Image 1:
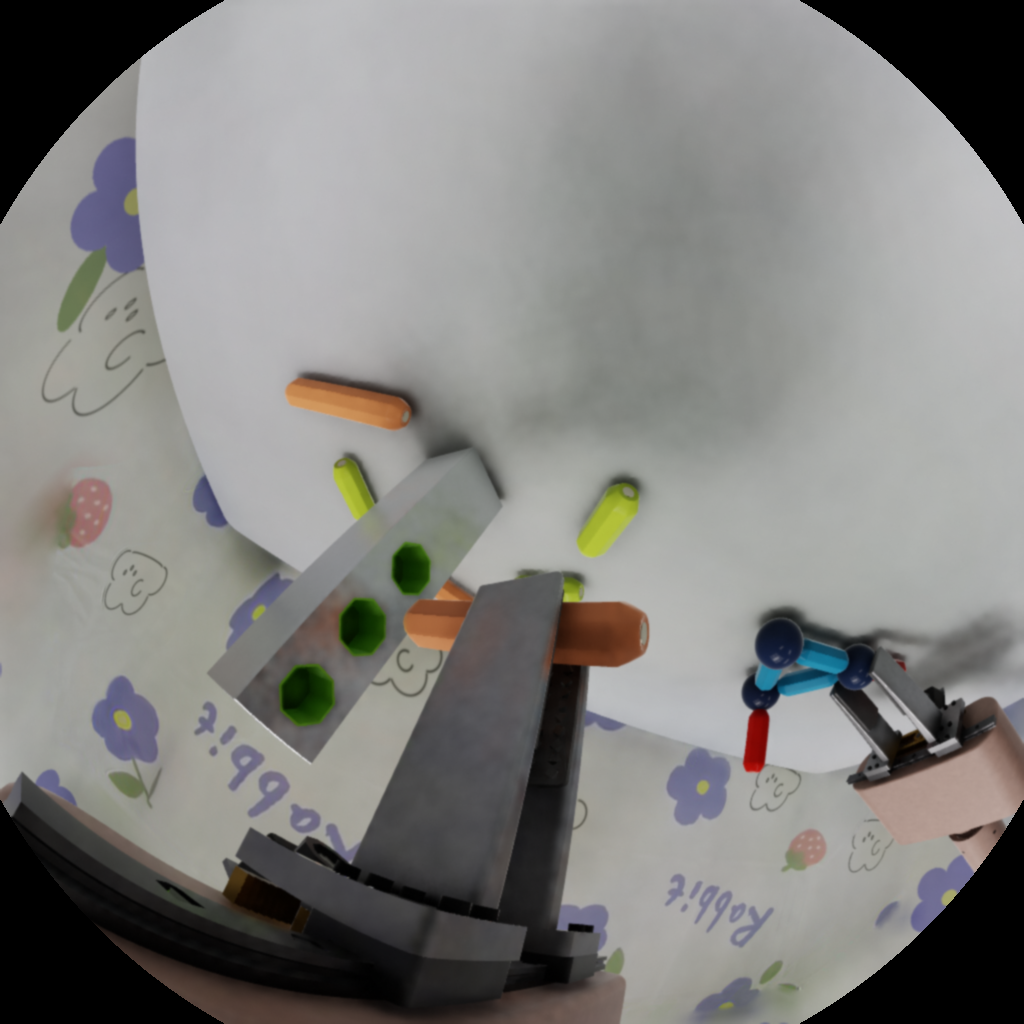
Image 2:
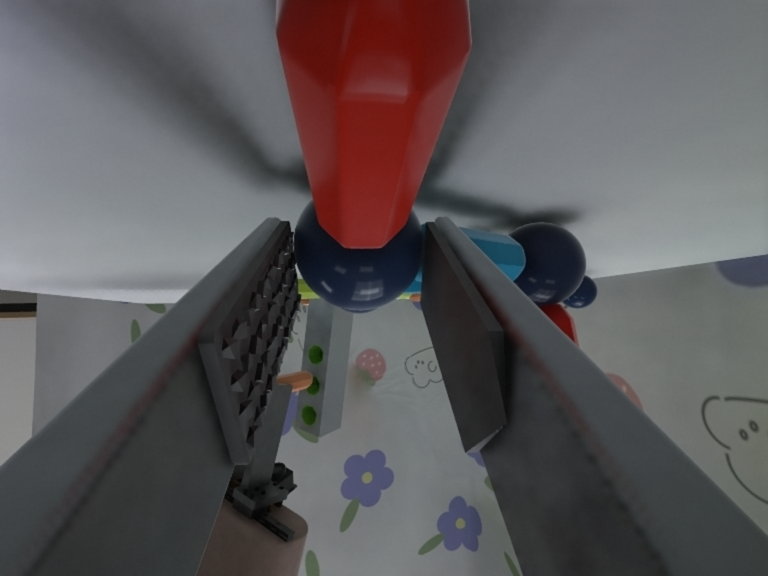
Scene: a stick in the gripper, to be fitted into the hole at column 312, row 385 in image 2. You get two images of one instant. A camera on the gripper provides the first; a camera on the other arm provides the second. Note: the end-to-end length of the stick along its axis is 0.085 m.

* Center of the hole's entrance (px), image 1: (363, 627)
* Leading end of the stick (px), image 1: (414, 621)
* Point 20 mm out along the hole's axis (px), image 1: (397, 632)
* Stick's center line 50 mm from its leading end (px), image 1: (530, 630)
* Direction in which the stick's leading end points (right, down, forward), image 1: [-0.83, 0.11, 0.55]
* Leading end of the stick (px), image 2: (309, 378)
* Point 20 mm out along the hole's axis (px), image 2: (299, 388)
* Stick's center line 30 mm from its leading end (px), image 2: (287, 383)
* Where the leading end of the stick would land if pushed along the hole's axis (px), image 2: (318, 376)
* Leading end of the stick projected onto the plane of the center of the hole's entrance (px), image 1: (390, 618)
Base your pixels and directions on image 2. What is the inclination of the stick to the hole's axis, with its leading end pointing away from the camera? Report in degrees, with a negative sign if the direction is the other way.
0
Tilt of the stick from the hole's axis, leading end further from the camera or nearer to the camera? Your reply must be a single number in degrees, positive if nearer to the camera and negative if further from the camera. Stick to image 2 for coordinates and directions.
0
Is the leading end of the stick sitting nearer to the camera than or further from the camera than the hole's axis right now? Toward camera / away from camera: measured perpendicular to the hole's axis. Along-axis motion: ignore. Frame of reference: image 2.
Nearer
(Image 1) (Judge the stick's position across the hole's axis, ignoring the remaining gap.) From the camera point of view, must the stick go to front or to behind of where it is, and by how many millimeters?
To front, 12.8 mm
